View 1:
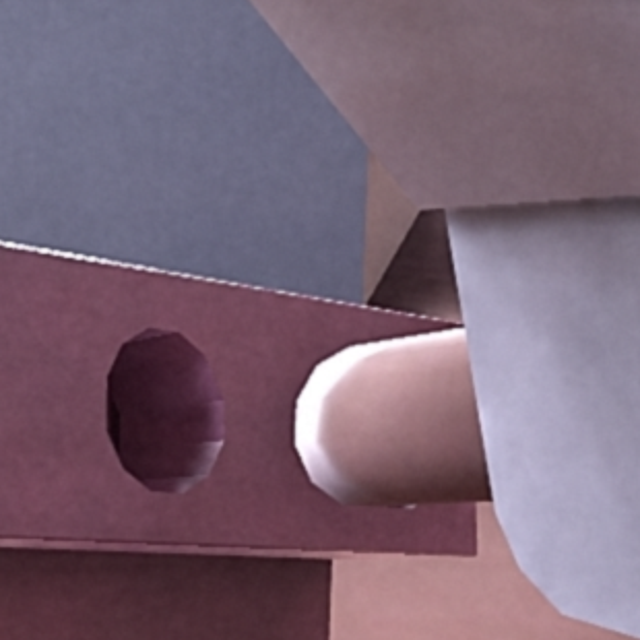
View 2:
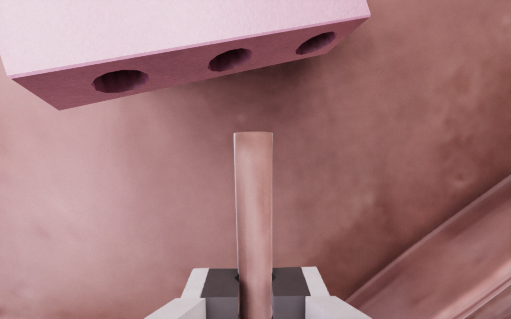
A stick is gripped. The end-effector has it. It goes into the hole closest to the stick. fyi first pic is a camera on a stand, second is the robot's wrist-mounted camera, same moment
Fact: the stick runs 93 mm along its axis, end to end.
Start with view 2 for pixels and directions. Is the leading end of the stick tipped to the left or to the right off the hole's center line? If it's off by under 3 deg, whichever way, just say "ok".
right
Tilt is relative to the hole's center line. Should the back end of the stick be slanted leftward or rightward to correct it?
It should be slanted rightward.
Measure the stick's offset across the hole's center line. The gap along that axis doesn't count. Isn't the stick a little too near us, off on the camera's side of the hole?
No
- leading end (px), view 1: (363, 426)
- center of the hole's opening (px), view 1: (165, 410)
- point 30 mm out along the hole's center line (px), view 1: (443, 371)
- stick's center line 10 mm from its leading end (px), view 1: (442, 427)
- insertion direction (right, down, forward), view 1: [-0.56, 0.11, 0.82]
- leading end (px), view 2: (253, 133)
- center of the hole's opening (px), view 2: (230, 60)
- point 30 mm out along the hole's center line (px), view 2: (262, 159)
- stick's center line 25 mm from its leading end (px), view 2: (254, 215)
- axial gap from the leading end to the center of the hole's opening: 21.7 mm
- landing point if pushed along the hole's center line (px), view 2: (230, 64)
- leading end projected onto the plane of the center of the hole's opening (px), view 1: (174, 447)
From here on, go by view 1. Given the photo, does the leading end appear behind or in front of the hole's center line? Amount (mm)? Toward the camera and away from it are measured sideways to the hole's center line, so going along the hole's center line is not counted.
0.4 mm behind
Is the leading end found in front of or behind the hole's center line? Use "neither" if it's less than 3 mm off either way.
neither
